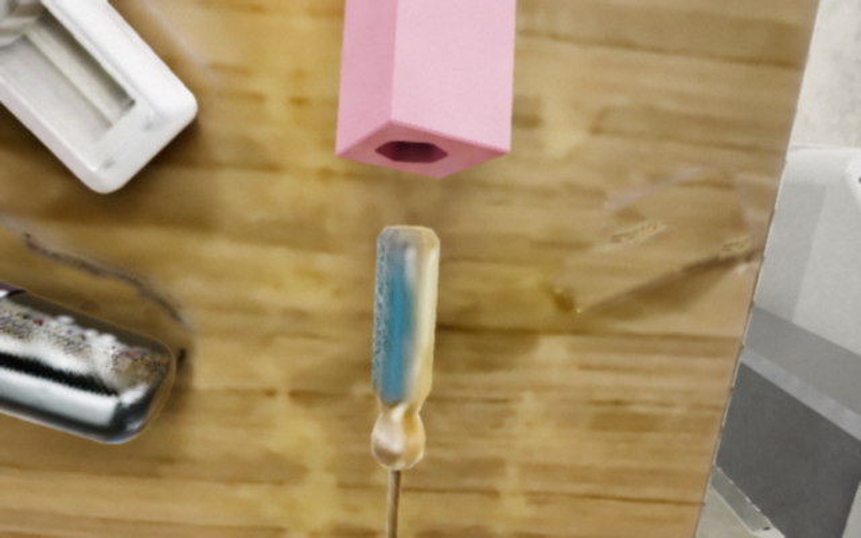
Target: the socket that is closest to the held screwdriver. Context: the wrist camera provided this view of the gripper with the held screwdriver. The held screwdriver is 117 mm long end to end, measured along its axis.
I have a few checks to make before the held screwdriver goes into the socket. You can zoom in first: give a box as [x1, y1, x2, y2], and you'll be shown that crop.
[240, 50, 640, 450]
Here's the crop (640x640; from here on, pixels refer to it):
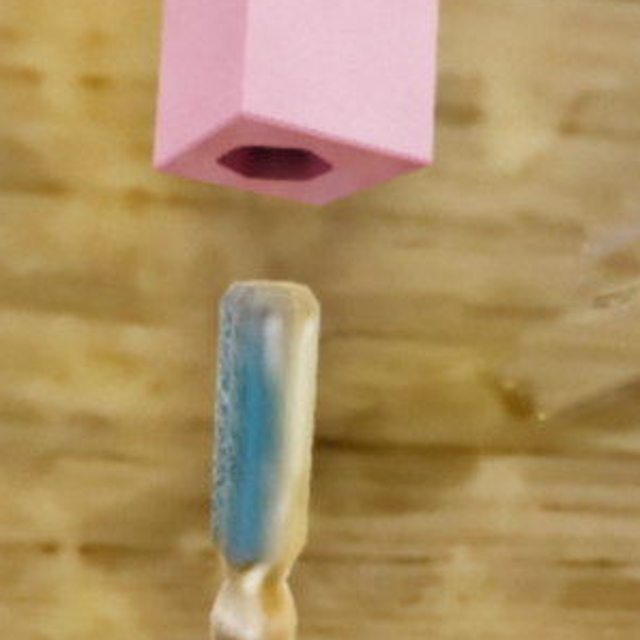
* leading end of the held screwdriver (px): (271, 281)
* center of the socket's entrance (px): (275, 164)
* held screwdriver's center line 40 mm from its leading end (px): (257, 554)
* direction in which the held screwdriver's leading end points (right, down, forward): [0.06, -0.98, -0.18]
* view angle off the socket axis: 73°
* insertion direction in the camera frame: [0.05, -1.00, 0.08]
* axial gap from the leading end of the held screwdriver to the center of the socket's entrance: 15 mm
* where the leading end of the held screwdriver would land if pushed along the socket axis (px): (277, 173)
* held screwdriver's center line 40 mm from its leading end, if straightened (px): (255, 578)
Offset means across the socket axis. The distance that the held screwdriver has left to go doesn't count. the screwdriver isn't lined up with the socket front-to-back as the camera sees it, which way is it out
back, away from the camera
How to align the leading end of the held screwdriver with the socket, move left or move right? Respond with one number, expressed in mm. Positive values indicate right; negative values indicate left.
0
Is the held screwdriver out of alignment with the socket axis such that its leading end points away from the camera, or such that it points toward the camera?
toward
